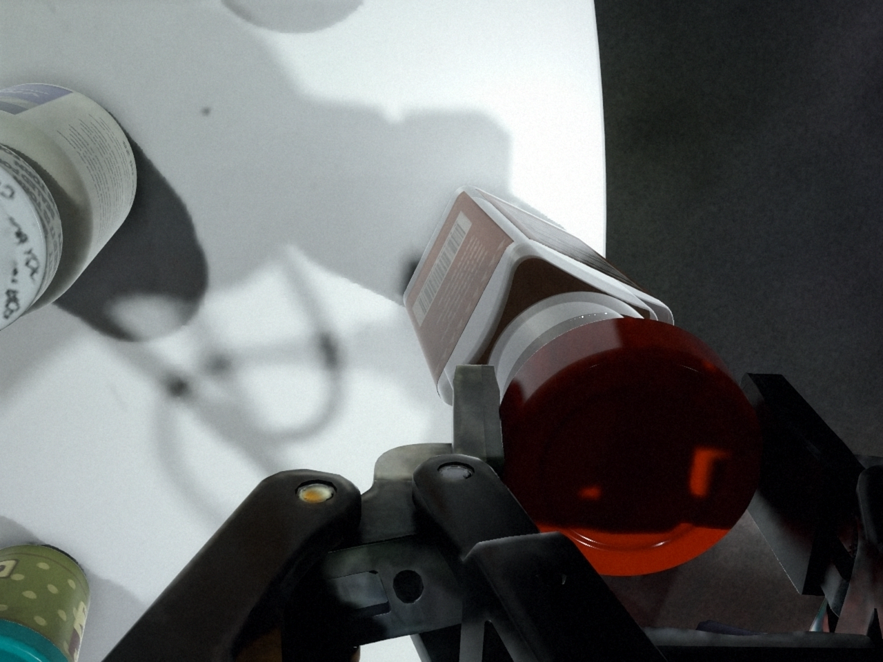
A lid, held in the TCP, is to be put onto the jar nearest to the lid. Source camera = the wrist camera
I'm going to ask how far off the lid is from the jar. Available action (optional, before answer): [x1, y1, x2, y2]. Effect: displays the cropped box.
[360, 160, 820, 620]
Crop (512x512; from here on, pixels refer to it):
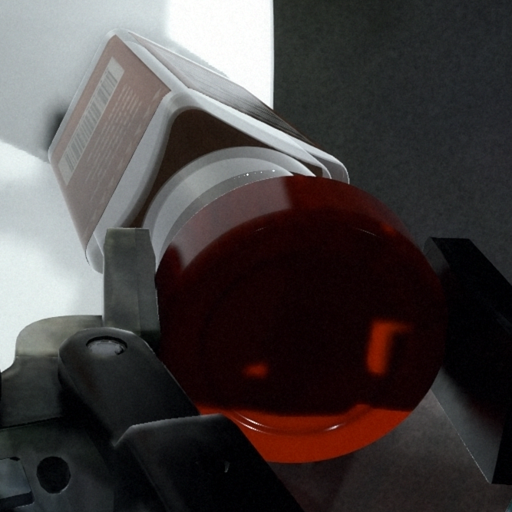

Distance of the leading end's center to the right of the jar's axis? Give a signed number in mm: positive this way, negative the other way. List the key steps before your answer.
Leading end at (286, 301), jar at (261, 273)
Gap along the axis ≈ 15.7 mm
Pushed straight on, it lands at (258, 265)
Its miss has a component of 4.2 px to the left
Scale that way ≈ 5.49 px/mm
Offset = 4.2 / 5.49 = 0.8 mm
=> -0.8

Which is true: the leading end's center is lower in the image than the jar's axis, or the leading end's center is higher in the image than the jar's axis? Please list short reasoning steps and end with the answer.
Leading end at (286, 301), jar at (261, 273)
Gap along the axis ≈ 15.7 mm
Pushed straight on, it lands at (258, 265)
Its miss has a component of 9.0 px toward the top of the picture
Scale that way ≈ 5.25 px/mm
Offset = 9.0 / 5.25 = 1.7 mm
=> Higher

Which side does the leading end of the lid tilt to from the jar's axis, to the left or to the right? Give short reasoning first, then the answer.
Leading end at (286, 301)
10 mm back along its center line: (298, 333)
If it were straight, that would be at (308, 328)
The difference has a component of 8.8 px to the left
At about 6.3 px/mm, that's 8.8 / 6.3 = 1.4 mm
Its rear end leans asin(1.4 / 10) = 8° that way, so its leading end points to the right
=> Right

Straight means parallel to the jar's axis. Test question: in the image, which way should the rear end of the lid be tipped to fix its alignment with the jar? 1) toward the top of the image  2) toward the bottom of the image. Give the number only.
1

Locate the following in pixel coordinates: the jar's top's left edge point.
(154, 280)

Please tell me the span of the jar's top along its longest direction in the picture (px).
217 px

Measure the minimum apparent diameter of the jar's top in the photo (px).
191 px

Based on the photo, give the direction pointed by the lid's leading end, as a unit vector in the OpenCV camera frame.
[-0.01, -0.38, 0.93]
